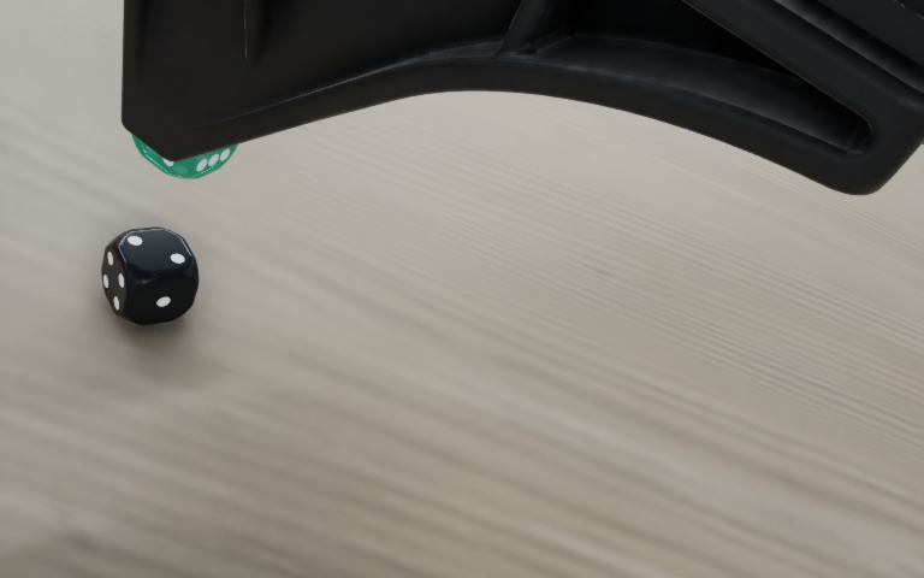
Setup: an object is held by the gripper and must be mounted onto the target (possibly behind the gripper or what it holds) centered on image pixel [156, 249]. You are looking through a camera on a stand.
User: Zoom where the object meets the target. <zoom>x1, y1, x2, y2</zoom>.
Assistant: <zoom>30, 70, 280, 320</zoom>
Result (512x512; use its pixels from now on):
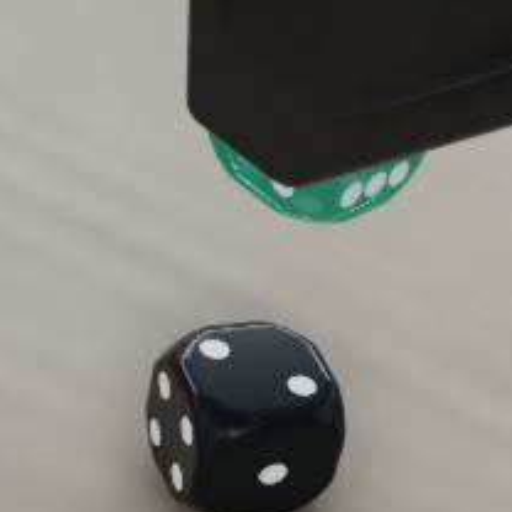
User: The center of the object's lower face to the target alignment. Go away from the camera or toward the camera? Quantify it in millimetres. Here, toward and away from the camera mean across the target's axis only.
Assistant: Toward, 7.0 mm
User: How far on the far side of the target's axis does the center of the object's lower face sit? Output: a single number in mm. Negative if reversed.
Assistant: 7.0
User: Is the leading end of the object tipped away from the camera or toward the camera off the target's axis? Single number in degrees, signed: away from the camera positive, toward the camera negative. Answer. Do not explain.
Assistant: 1
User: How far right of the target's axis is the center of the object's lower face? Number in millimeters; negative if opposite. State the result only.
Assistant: 0.3
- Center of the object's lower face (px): (307, 175)
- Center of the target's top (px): (258, 367)
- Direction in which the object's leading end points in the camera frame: [-0.38, 0.69, 0.61]
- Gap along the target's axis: 17.2 mm
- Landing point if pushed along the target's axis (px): (272, 320)
